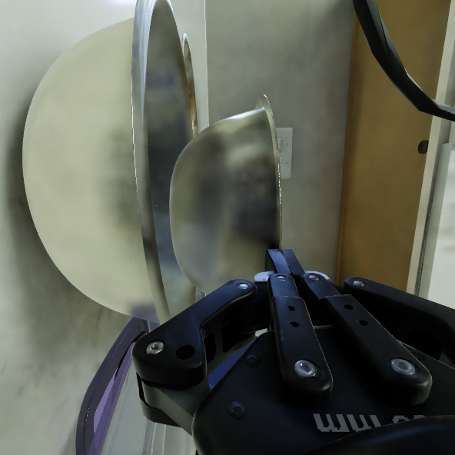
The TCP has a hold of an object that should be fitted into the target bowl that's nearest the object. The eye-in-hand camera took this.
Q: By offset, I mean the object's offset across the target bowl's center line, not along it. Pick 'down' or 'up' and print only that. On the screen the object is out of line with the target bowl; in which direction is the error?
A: down
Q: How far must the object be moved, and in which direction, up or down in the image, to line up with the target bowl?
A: 27.6 mm up
